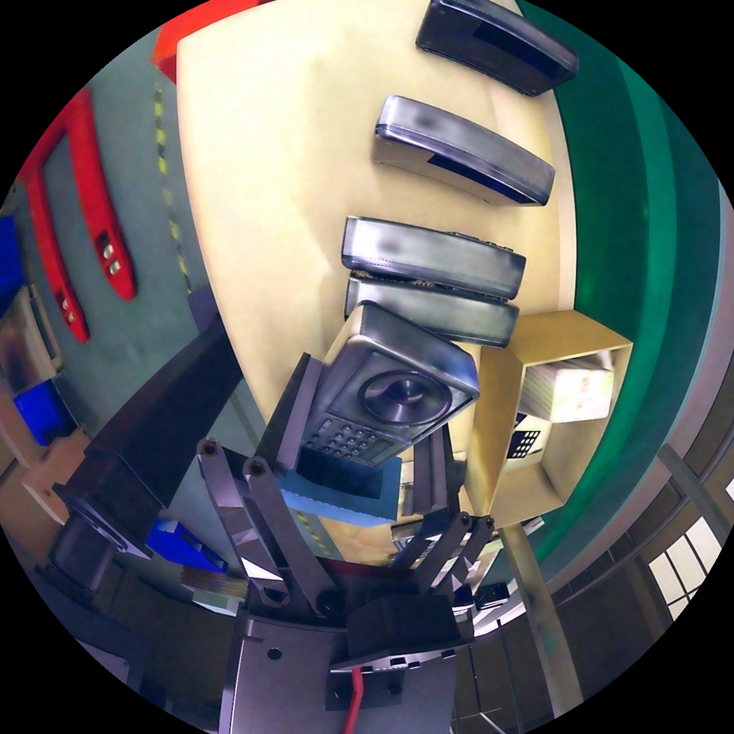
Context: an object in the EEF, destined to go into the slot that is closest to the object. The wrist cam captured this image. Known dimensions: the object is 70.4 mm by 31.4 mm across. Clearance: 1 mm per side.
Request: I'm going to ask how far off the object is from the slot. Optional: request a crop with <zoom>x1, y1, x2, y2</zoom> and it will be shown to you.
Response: <zoom>210, 250, 540, 580</zoom>
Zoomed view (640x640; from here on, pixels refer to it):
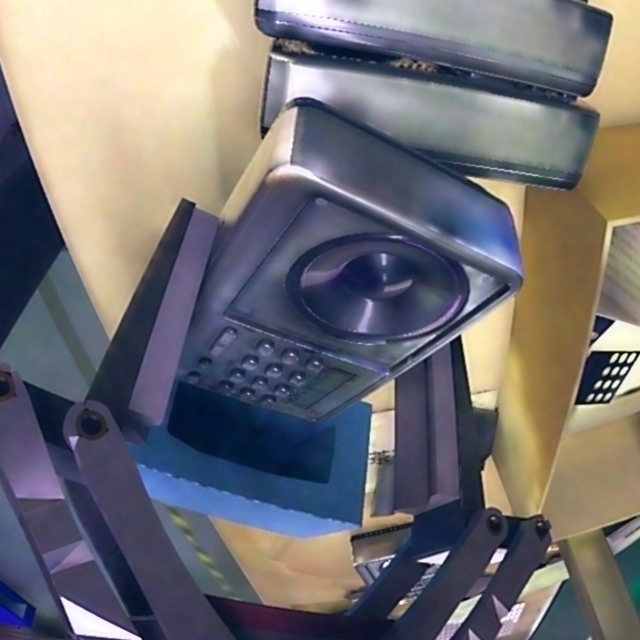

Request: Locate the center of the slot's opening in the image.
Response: (257, 429)

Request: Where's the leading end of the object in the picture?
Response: (243, 369)

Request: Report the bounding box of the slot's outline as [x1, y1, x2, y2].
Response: [162, 363, 337, 489]

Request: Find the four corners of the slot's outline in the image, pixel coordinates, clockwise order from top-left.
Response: (184, 363), (337, 418), (329, 489), (162, 438)

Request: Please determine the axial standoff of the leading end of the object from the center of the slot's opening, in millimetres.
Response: 19.4

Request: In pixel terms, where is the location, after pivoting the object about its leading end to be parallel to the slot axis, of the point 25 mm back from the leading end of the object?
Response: (271, 343)

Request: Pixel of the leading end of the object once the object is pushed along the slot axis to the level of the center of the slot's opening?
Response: (224, 386)

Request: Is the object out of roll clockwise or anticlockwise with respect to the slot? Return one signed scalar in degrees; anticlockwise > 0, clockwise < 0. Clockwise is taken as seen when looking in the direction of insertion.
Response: 1.6

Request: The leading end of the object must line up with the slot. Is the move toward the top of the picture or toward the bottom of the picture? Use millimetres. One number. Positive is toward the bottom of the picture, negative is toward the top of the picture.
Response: 16.0

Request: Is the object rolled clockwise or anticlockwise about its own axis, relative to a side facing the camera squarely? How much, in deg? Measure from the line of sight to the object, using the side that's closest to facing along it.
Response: 29.8° anticlockwise

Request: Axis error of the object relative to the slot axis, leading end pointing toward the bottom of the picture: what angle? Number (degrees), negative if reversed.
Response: 0.8

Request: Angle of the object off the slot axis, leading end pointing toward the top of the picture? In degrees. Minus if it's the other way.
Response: -0.8

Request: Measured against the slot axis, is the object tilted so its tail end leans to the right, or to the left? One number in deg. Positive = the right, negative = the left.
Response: -1.4
